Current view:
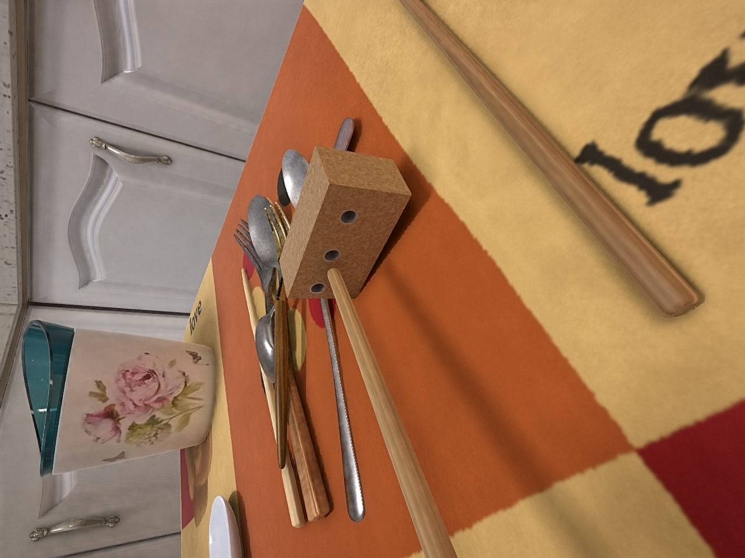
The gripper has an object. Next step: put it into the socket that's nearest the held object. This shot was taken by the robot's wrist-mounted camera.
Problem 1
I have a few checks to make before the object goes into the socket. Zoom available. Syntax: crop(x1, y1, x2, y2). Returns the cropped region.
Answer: crop(260, 230, 380, 350)
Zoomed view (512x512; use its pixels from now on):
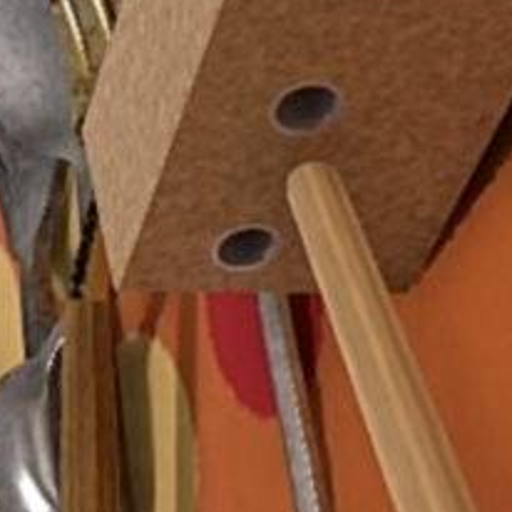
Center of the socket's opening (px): [307, 108]
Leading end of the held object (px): [311, 178]
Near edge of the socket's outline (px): [300, 87]
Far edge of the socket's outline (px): [313, 128]
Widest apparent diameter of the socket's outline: 65 px
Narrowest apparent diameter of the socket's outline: 43 px
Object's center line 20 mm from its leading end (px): [363, 317]
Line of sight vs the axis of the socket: 49 degrees
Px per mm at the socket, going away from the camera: 7.0
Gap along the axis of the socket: 5.6 mm
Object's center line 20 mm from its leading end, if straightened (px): [362, 347]
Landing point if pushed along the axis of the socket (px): [297, 136]
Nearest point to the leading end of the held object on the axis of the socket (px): [320, 151]
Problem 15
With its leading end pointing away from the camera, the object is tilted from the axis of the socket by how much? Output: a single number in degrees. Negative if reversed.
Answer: +11
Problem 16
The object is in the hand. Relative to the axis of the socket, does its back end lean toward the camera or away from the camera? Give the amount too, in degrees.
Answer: 11 degrees toward
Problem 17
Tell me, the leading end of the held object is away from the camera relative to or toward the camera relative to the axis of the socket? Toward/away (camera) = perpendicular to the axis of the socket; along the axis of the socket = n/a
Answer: Away
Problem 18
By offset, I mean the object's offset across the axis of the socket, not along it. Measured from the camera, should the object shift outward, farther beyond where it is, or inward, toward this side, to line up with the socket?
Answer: Inward
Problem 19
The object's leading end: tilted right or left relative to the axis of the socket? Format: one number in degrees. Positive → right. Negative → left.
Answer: -2
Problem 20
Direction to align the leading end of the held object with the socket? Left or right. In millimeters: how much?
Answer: 1.6 mm right
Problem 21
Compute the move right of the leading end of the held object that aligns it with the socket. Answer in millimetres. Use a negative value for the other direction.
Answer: +1.6
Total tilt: 12 degrees
